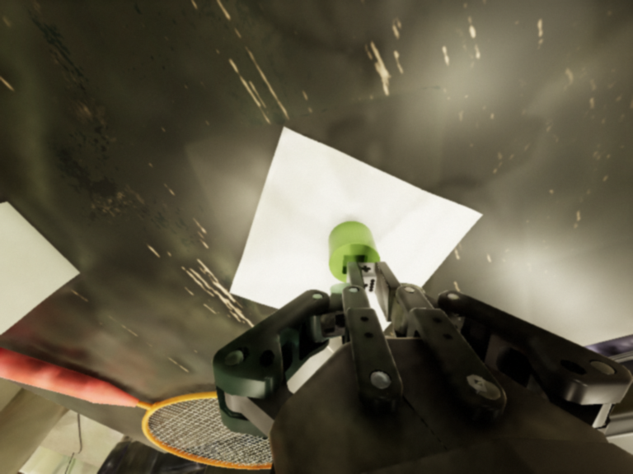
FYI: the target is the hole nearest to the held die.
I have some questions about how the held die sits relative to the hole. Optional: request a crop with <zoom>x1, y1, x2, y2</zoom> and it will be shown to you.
<zoom>320, 230, 420, 330</zoom>
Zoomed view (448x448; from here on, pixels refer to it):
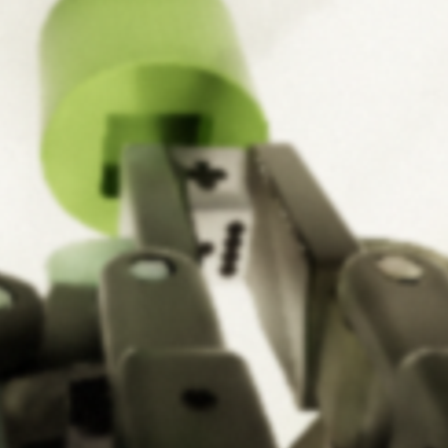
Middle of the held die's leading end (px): (191, 183)
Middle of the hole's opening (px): (155, 157)
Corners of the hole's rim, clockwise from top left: (106, 112), (214, 115), (202, 200), (99, 197)
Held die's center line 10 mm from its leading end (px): (200, 224)
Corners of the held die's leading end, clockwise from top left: (148, 142), (246, 145), (232, 222), (138, 219)
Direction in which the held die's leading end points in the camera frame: [0.02, -0.51, 0.86]
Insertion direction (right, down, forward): [0.03, -0.52, 0.86]
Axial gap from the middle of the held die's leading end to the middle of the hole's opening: 0.3 cm
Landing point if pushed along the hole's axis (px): (188, 173)
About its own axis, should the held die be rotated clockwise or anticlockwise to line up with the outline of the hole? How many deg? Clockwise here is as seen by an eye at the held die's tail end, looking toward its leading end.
Anticlockwise, 0.8 deg
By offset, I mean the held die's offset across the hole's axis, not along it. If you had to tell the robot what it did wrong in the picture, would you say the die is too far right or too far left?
I'd say it's too far right.
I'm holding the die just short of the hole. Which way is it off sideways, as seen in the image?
Right.
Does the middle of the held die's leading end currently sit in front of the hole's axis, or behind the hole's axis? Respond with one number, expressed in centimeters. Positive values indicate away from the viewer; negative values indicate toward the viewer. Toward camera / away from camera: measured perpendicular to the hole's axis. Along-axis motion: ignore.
+0.4
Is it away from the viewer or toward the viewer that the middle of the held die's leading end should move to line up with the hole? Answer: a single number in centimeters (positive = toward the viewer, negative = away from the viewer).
+0.4
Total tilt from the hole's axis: 0.7 deg
